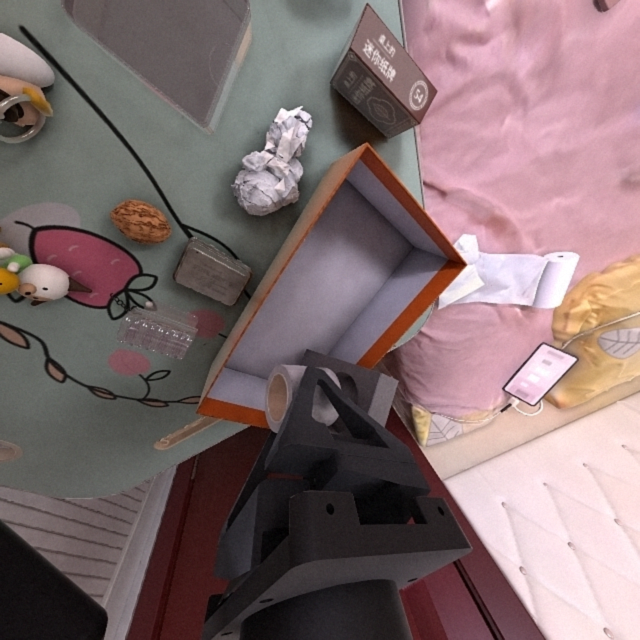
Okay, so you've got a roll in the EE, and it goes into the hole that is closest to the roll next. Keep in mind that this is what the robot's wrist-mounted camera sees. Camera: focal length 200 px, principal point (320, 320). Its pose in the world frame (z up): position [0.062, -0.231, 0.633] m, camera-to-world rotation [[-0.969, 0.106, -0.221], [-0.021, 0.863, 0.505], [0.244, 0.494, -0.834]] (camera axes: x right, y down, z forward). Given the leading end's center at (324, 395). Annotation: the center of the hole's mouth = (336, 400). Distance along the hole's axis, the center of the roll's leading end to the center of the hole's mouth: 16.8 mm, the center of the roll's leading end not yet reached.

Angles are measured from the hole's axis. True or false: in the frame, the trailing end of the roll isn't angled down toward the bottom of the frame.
False
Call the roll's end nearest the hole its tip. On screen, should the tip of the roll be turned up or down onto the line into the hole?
down
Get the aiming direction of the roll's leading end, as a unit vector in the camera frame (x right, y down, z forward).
[0.80, 0.19, 0.56]
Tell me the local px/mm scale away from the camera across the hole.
0.7
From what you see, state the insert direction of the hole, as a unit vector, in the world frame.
[-0.81, 0.58, 0.00]
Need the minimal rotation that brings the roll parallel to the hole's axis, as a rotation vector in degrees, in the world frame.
[6, 8, -10]
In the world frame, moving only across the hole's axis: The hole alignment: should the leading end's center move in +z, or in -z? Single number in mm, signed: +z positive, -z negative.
-2
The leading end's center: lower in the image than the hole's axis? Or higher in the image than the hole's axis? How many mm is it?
1 mm higher
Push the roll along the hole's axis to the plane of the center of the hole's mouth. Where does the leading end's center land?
(338, 400)
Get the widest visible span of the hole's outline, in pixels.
62
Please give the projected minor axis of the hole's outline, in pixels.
39
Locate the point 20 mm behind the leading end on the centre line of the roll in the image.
(303, 396)
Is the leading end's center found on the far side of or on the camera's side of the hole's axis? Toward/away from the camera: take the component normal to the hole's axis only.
Camera's side
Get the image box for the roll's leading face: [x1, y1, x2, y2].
[309, 367, 342, 426]
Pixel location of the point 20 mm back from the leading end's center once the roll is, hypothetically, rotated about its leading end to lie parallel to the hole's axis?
(304, 389)
